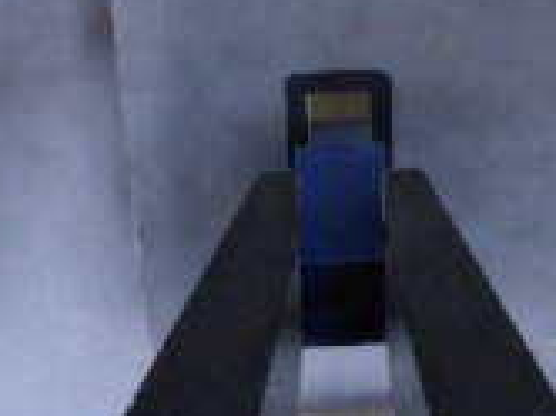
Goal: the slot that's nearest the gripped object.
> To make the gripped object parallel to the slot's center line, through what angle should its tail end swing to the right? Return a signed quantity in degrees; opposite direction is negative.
-0.7
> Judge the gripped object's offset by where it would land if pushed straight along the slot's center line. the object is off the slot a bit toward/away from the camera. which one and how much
away, 2.8 mm
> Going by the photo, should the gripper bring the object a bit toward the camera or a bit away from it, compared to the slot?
A bit toward the camera, 2.8 mm.
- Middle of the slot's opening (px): [341, 169]
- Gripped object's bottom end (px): [342, 191]
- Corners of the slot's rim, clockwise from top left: [305, 93], [371, 91], [375, 240], [313, 243]
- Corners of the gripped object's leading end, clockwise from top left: [310, 120], [367, 118], [374, 257], [319, 260]
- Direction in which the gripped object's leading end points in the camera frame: [-0.05, -0.42, 0.91]
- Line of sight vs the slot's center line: 25.7 deg
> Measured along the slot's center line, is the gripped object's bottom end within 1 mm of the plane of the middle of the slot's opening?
Yes
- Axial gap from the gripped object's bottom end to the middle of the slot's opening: 0.1 mm
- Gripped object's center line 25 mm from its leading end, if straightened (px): [342, 301]
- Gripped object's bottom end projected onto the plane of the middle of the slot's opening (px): [342, 190]
